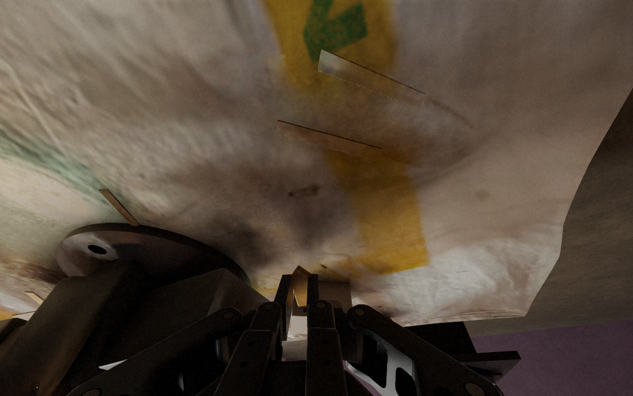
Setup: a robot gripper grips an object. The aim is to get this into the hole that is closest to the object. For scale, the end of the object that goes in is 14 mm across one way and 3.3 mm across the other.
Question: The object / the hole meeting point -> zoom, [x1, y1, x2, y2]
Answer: [250, 250, 350, 350]
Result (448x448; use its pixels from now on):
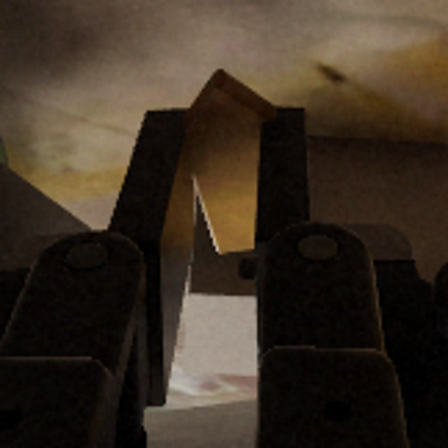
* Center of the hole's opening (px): (274, 270)
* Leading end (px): (250, 241)
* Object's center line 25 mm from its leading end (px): (241, 198)
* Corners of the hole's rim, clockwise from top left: (238, 257), (311, 261), (311, 282), (237, 279)
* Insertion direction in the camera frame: [-0.10, 0.74, 0.67]
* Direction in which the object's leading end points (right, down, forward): [0.02, 0.65, 0.76]
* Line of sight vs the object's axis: 16°
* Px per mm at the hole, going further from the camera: 5.1
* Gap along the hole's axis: 13.4 mm
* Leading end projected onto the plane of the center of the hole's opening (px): (245, 270)
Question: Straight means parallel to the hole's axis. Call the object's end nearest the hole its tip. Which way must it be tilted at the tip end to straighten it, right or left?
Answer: left
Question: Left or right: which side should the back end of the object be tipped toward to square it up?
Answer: Right
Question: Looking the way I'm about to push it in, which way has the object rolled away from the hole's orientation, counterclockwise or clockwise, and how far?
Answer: Counterclockwise, 7°.
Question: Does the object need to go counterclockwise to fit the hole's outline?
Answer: No
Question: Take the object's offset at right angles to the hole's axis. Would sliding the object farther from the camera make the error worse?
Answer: No
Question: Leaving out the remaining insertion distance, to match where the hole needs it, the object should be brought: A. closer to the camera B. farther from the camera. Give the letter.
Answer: B
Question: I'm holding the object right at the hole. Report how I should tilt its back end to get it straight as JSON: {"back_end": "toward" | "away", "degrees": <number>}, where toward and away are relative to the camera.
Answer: {"back_end": "away", "degrees": 8}
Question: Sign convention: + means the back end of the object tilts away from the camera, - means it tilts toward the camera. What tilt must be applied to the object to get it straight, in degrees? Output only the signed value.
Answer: +8
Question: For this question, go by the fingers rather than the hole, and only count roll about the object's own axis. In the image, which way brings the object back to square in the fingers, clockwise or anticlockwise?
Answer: clockwise
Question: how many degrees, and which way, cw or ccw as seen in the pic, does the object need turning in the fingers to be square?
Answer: 6° cw
